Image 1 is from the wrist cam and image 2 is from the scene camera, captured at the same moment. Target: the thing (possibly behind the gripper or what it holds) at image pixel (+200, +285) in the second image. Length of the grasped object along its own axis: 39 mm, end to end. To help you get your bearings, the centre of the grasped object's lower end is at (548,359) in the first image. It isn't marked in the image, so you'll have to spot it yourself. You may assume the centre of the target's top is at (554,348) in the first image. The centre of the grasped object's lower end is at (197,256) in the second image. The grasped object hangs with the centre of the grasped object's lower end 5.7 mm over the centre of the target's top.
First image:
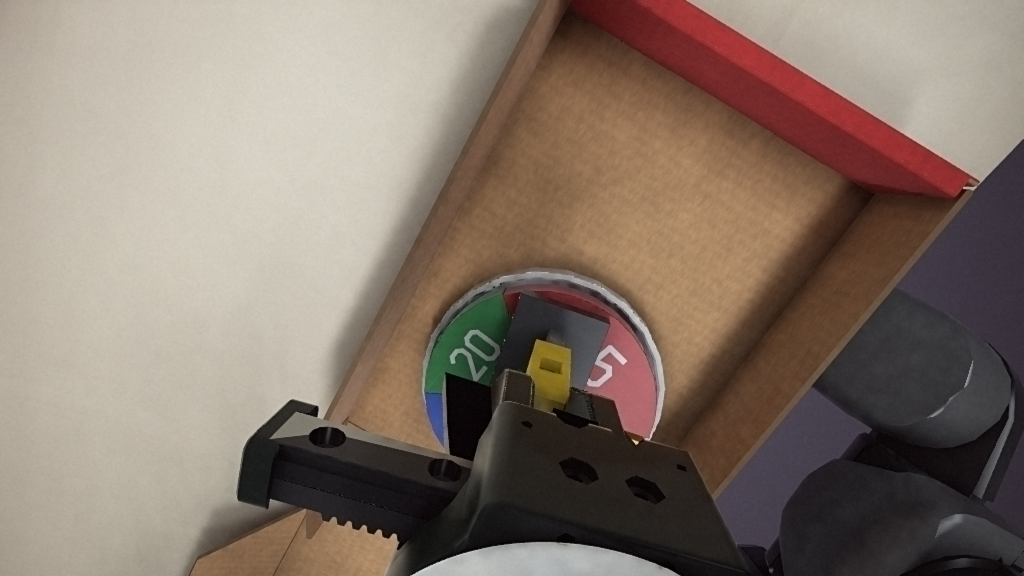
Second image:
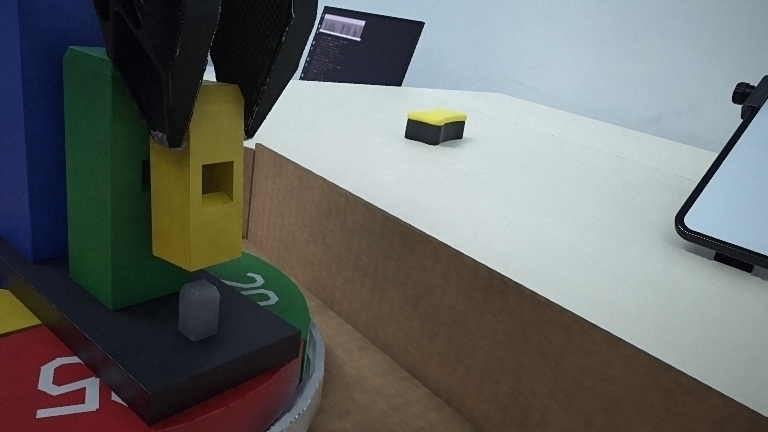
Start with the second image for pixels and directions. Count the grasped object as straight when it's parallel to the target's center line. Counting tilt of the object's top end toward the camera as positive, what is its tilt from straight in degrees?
-4°
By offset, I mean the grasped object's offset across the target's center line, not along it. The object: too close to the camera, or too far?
Too far
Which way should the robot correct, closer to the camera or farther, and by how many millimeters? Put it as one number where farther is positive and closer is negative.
-3 mm
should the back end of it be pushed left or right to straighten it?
right
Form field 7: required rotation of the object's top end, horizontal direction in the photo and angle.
Right, 3°
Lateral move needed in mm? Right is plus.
1 mm
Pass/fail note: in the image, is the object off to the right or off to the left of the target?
Off to the left
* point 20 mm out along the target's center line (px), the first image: (553,367)
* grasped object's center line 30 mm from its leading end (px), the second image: (197,124)
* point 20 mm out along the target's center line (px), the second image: (204,201)
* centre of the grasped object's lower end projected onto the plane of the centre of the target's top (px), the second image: (196,278)
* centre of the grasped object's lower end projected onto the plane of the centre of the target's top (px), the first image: (549,353)
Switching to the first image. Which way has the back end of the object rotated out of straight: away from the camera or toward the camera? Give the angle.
Away from the camera, 4°
